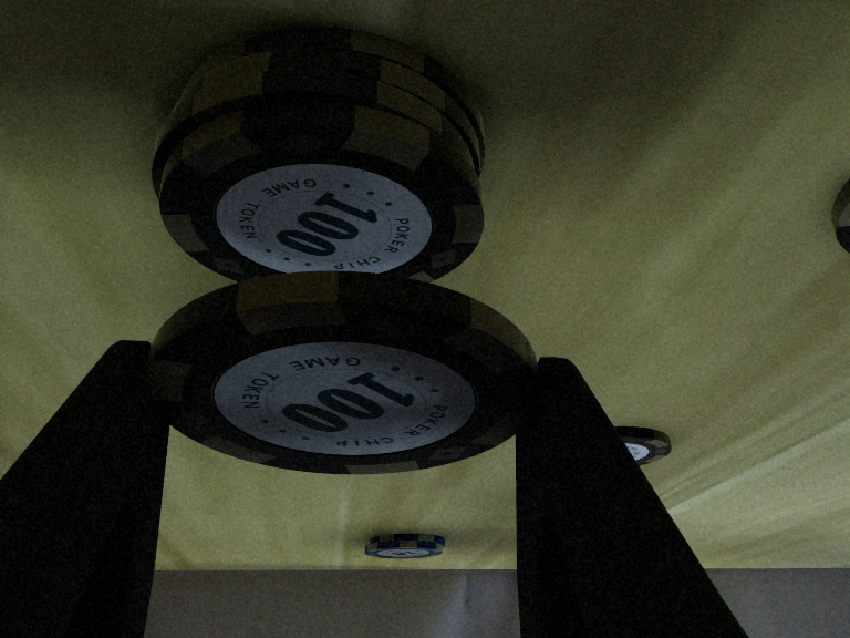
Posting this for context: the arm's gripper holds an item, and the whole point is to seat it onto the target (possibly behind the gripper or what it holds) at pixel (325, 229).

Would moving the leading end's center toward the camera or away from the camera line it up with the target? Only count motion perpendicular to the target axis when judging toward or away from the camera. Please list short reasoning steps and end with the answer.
Leading end at (347, 379), target at (325, 229)
Gap along the axis ≈ 22.5 mm
Pushed straight on, it lands at (353, 202)
Its miss has a component of 28.8 px toward the camera
Scale that way ≈ 4.45 px/mm
Offset = 28.8 / 4.45 = 6.5 mm
=> away
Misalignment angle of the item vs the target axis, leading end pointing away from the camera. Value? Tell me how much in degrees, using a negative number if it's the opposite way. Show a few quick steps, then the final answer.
Leading end at (347, 379)
10 mm back along its center line: (343, 468)
If it were straight, that would be at (344, 472)
The difference has a component of 2.8 px toward the camera
At about 2.48 px/mm, that's 2.8 / 2.48 = 1.1 mm
Its tail end leans asin(1.1 / 10) = 6° that way, so its leading end points away from the camera
=> +6
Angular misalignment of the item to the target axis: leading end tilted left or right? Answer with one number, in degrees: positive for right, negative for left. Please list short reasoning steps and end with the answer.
Leading end at (347, 379)
10 mm back along its center line: (343, 468)
If it were straight, that would be at (344, 472)
The difference has a component of 1.7 px left
At about 10.01 px/mm, that's 1.7 / 10.01 = 0.2 mm
Its tail end leans asin(0.2 / 10) = 1° that way, so its leading end points right
=> +1
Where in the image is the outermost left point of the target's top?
(159, 220)
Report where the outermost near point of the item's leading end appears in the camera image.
(356, 269)
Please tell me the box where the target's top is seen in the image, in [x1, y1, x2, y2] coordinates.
[160, 124, 485, 301]
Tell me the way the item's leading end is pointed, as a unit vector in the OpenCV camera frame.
[-0.01, -0.85, 0.53]
